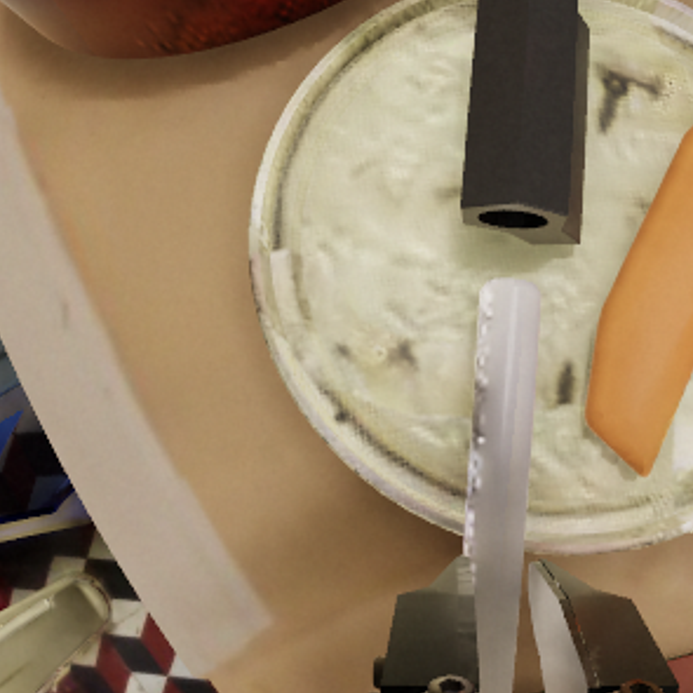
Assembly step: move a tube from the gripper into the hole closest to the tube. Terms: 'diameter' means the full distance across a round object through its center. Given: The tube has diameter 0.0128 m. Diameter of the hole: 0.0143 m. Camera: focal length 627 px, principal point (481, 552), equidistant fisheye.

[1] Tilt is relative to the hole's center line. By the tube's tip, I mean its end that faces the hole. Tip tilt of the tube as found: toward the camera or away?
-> As found, the tip is tilted 4° away from the camera.
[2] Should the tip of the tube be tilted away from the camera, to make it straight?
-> No
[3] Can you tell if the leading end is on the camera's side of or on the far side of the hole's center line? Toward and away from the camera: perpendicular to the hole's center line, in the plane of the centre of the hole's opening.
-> far side
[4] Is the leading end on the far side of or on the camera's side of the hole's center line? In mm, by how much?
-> far side, 5.8 mm
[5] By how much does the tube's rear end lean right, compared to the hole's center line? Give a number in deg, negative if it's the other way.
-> 0
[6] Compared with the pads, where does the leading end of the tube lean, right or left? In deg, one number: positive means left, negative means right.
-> -1
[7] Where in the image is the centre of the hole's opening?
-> (513, 219)
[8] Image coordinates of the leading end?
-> (511, 284)
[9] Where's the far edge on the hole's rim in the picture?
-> (512, 228)
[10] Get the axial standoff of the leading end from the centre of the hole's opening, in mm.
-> 12.7 mm
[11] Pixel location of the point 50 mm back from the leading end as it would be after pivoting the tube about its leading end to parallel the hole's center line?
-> (495, 516)
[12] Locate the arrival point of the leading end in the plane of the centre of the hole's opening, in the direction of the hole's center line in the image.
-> (515, 227)
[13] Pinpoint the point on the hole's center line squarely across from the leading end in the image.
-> (509, 279)
